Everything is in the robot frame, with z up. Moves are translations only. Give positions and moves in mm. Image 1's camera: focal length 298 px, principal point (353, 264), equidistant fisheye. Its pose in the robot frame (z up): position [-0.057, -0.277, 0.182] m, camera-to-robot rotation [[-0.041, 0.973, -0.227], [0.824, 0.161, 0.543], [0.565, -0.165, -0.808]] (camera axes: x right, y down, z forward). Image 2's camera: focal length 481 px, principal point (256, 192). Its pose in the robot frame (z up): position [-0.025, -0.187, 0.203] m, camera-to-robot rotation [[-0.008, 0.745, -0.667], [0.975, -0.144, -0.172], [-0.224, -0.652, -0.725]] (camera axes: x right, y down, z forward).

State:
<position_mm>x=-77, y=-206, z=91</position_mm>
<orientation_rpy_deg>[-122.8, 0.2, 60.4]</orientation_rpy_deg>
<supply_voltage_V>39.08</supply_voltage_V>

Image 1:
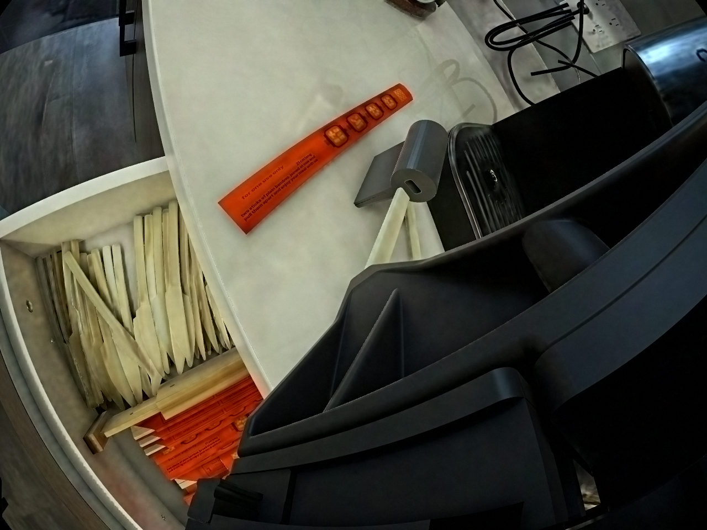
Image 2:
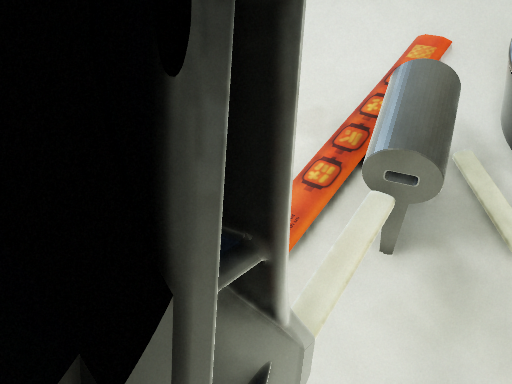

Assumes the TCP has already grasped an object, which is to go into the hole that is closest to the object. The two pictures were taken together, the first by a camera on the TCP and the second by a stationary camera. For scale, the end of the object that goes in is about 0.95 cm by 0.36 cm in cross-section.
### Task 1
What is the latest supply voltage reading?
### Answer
39.08 V

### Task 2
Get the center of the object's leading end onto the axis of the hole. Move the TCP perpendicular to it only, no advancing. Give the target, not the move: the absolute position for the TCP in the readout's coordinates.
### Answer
x=-75, y=-202, z=92
